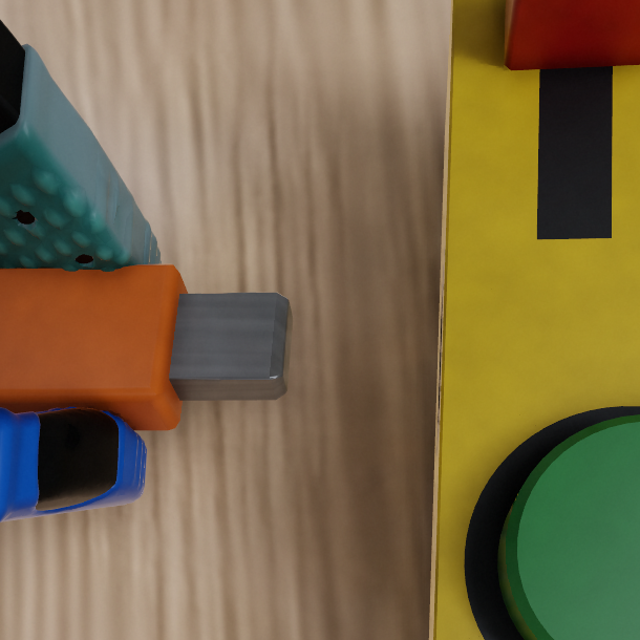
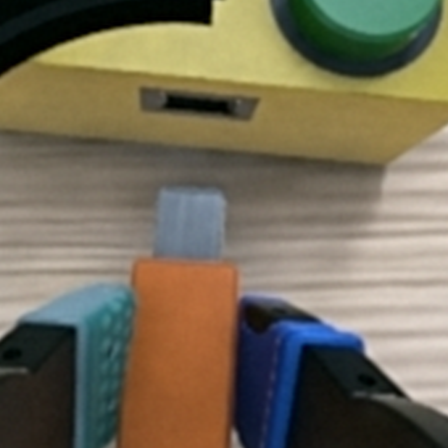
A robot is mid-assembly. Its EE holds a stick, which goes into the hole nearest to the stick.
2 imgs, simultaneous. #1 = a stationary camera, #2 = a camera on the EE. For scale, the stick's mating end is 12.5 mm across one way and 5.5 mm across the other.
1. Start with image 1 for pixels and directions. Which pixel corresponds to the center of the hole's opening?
(440, 357)
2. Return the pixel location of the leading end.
(288, 346)
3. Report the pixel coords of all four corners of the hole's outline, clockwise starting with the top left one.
(442, 288), (439, 402), (438, 421), (441, 315)
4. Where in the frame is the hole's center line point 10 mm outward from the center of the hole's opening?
(362, 357)
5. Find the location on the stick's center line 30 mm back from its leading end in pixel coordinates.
(60, 348)
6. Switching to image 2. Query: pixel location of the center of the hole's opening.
(197, 105)
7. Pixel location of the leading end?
(192, 190)
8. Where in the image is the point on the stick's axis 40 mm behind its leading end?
(177, 404)
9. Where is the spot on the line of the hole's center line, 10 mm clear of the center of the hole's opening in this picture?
(193, 151)
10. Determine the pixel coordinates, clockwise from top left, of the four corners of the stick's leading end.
(158, 186), (223, 188), (226, 194), (163, 192)
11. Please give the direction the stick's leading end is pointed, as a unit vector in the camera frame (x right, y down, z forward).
[0.07, -0.98, 0.18]
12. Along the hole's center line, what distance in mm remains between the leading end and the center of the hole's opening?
19.0 mm
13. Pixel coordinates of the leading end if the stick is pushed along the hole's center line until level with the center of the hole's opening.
(200, 97)
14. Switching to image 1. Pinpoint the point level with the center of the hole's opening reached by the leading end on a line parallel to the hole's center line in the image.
(441, 345)
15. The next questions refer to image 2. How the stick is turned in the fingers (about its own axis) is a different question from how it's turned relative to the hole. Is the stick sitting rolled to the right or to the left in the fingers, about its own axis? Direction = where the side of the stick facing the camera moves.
Left
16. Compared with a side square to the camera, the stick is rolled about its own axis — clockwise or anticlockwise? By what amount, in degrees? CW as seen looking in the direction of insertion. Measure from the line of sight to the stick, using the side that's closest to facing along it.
Anticlockwise, 8 degrees
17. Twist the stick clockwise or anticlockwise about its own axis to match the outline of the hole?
Clockwise
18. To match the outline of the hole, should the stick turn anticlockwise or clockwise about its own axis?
Clockwise
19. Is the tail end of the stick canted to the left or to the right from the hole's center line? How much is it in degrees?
0 degrees
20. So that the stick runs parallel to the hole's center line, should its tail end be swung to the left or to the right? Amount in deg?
0 degrees
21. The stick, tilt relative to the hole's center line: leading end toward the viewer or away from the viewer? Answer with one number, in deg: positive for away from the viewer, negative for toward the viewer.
0
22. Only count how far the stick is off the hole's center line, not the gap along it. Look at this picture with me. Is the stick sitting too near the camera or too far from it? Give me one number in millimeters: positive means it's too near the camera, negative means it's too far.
+4.5 mm
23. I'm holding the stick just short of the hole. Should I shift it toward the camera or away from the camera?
I should shift it away from the camera.
